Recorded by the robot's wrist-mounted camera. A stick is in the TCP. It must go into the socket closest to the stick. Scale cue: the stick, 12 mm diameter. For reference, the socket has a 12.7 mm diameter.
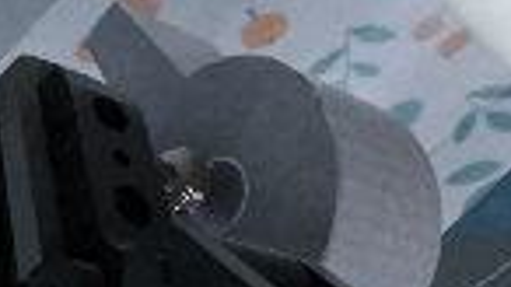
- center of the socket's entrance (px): [217, 194]
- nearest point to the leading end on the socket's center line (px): [206, 190]
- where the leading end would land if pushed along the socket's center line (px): [202, 188]
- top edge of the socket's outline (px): [226, 160]
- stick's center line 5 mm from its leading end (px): [170, 178]
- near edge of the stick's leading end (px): [211, 191]
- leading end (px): [190, 185]
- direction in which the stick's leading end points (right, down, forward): [0.73, 0.35, 0.59]
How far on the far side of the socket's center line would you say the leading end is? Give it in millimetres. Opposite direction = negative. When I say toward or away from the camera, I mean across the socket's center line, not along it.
+4
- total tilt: 5°
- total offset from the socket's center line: 4 mm
